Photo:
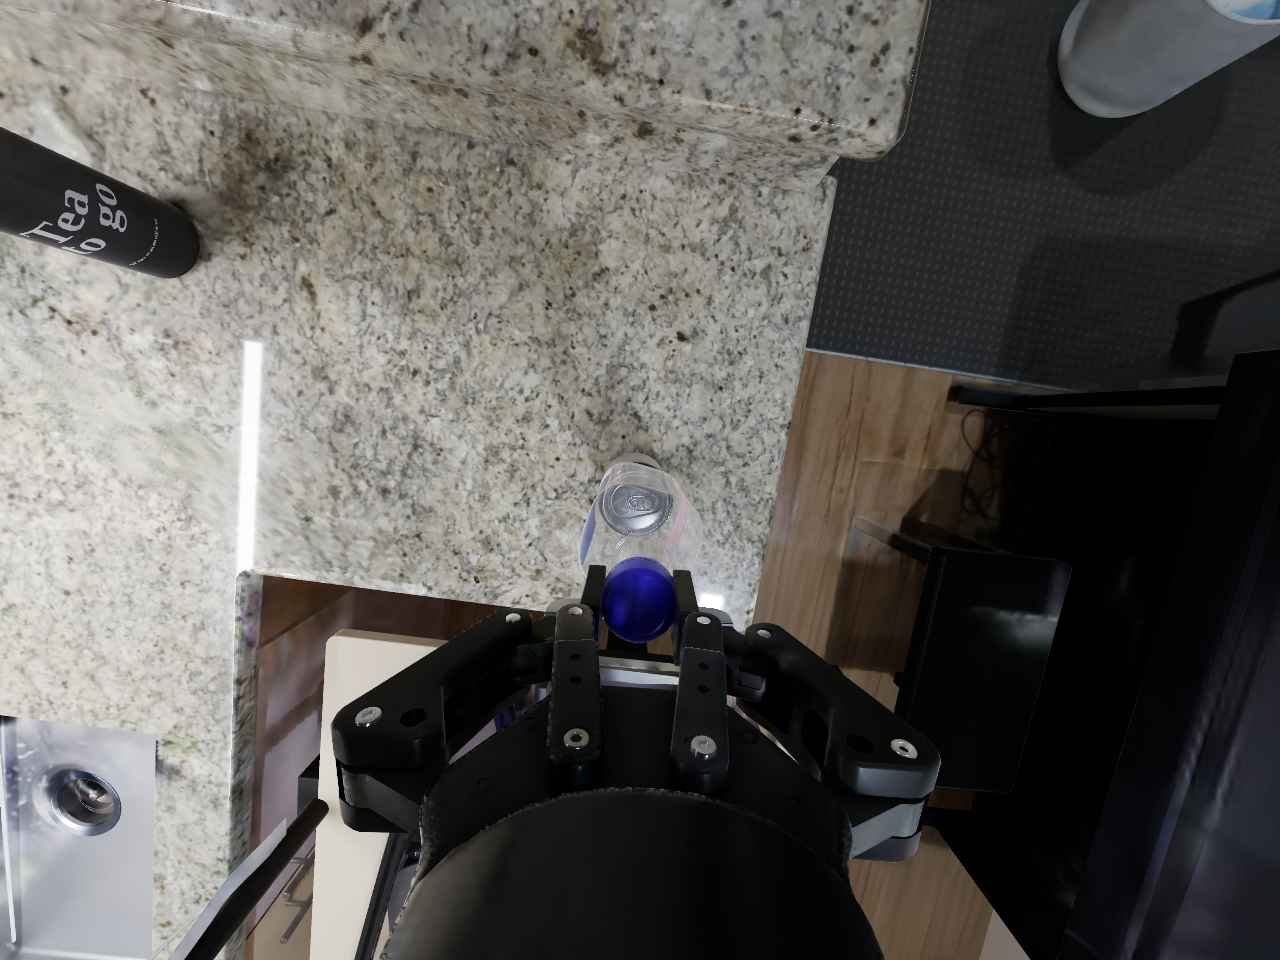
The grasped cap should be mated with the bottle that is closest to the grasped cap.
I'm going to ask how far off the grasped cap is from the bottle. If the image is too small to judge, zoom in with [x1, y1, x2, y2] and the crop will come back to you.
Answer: [580, 560, 710, 690]
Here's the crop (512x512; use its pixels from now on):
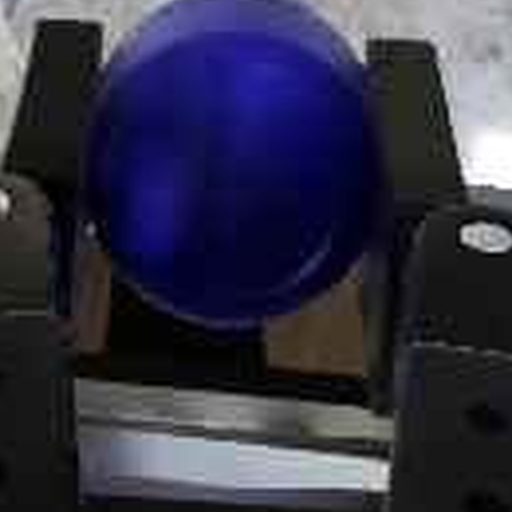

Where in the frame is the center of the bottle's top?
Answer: (255, 75)

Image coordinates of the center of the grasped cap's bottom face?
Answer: (233, 125)

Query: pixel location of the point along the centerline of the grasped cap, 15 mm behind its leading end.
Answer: (233, 174)

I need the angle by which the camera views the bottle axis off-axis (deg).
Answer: 20

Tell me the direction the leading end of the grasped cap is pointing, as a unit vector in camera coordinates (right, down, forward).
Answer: [0.00, -0.08, 1.00]

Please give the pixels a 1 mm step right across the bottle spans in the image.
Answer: 8.9

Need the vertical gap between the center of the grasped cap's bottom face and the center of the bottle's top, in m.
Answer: 0.0100

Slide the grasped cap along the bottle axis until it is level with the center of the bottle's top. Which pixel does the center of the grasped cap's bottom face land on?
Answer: (231, 91)

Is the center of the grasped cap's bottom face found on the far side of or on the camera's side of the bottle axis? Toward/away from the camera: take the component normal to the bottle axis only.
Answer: Far side

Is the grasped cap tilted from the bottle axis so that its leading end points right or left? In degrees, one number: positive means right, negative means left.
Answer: 1

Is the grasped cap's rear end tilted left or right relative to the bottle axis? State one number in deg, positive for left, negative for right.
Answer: 1

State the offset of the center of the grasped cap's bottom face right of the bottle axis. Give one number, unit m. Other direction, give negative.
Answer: -0.0028

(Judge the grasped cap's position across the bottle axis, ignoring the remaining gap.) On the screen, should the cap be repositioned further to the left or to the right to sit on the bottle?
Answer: It should be repositioned further to the right.

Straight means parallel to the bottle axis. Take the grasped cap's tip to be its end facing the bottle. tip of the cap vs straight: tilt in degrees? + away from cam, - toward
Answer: +4°

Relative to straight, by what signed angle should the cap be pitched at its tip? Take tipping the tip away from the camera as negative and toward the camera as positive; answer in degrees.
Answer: +4°
